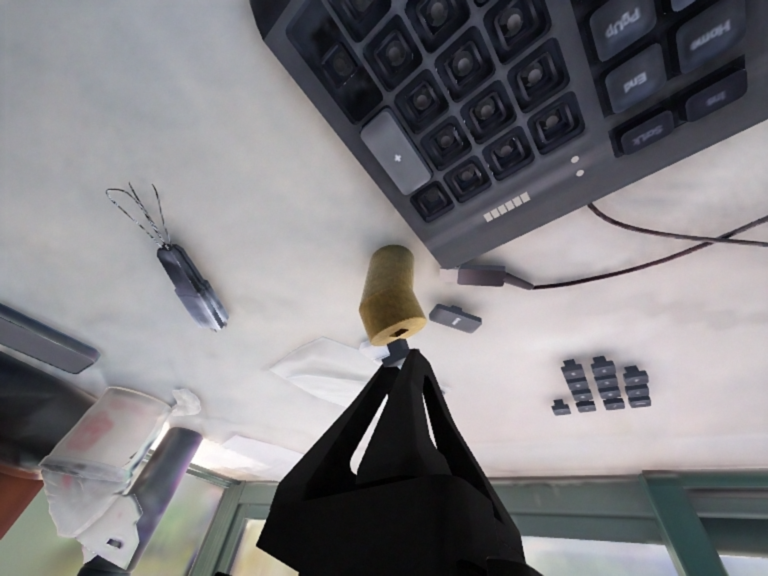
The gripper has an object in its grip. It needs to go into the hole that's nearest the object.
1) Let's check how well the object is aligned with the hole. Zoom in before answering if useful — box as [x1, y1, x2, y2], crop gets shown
[340, 300, 440, 400]
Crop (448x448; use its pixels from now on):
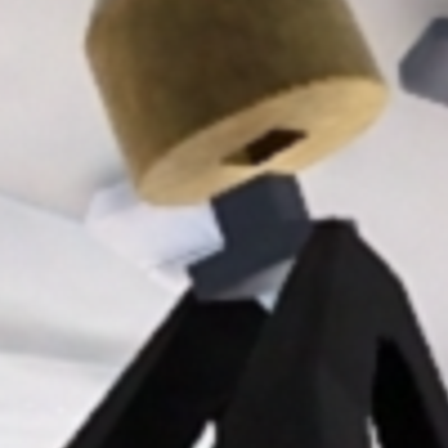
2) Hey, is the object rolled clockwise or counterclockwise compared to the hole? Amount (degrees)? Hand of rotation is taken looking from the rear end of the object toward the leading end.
Can't tell exactly from this view: probably between 27° clockwise and 4° counterclockwise. A closer look or another angle would help.
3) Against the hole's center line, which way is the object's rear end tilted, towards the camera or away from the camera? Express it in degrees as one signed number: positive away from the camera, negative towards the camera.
3
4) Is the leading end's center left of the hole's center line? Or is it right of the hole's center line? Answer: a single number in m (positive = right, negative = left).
-0.0033
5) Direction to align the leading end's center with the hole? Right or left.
Right
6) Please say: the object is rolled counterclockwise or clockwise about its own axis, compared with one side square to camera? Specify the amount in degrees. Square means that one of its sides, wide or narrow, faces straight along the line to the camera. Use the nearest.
Hard to tell from this view: somewhere between 15° counterclockwise and 46° counterclockwise. A closer look or another angle would help.
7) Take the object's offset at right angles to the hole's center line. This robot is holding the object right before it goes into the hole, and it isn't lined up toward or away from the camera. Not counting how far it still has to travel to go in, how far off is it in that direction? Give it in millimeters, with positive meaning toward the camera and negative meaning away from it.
+4.4 mm
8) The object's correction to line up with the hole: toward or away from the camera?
Away
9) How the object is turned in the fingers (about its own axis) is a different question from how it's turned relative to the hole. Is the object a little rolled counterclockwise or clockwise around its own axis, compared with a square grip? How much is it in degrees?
Can't tell exactly from this view: probably between 24° clockwise and 7° counterclockwise. A closer look or another angle would help.
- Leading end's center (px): (252, 186)
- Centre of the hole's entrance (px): (265, 148)
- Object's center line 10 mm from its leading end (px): (279, 265)
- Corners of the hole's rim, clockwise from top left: (215, 163), (275, 127), (313, 133), (255, 167)
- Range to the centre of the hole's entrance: 16.5 cm
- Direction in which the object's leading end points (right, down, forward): [-0.31, -0.87, 0.38]
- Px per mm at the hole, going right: 7.9
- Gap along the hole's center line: 0.0051 m
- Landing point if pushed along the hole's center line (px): (237, 148)
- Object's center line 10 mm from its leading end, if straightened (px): (283, 262)
